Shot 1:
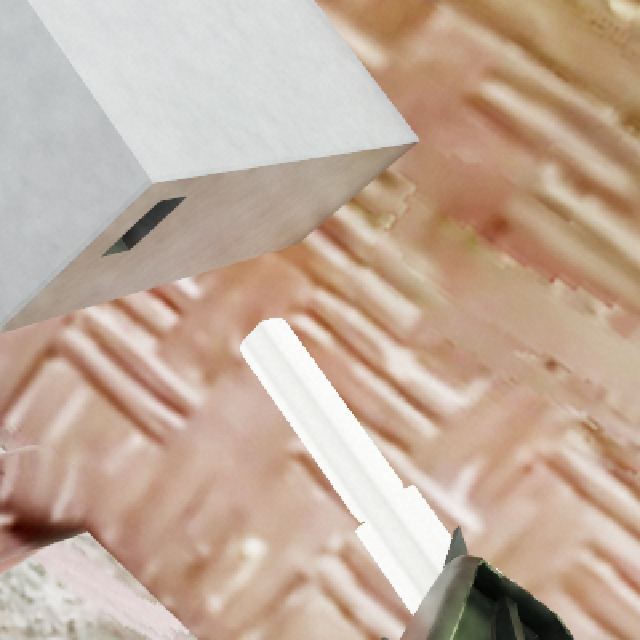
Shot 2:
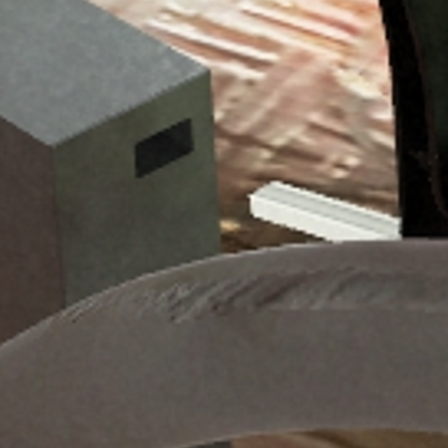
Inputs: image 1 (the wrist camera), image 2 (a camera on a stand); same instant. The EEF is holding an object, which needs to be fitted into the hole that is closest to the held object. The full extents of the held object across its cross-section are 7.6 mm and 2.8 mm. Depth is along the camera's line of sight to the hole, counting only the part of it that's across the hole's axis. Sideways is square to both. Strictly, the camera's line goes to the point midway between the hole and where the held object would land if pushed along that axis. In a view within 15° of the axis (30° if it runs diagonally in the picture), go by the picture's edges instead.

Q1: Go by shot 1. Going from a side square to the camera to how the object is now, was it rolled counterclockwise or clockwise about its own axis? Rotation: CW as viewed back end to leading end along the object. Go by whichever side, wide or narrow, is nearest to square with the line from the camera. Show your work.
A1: Across its leading end, its midline runs from [244, 345] to [273, 315]
Square to the camera, that would run from [238, 344] to [278, 316]
So it's rolled about 31° counterclockwise
=> Counterclockwise

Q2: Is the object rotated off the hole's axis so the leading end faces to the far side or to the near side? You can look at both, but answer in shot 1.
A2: Far side

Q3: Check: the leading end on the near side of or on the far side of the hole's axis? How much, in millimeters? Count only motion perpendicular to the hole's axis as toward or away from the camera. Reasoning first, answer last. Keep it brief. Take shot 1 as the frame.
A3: Shot 1: leading end at [258, 330], hole at [144, 226]
Shot 2: leading end at [261, 197], hole at [164, 148]
Let g be the gap along the axis, d the offset away from shot 1's camera, and s the offset to the right in shot 1
s ≈ 4.1 mm
In shot 1 it looks 17.0 mm out along the axis: 0.97 g + 0.26 d = 17.0
In shot 2 it looks -1.0 mm across the axis (down is positive): 0.97 d - 0.24 s = -1.0
Solving: g = 17.5 mm, d = 0.0 mm
=> 0.0 mm
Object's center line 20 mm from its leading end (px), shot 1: [361, 476]
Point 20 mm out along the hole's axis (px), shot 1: [240, 368]
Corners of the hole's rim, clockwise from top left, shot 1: [99, 257], [159, 201], [188, 195], [130, 250]
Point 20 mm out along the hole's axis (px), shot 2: [253, 200]
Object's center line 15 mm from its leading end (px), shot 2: [337, 221]
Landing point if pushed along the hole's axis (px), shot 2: [182, 151]
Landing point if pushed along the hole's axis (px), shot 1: [173, 206]
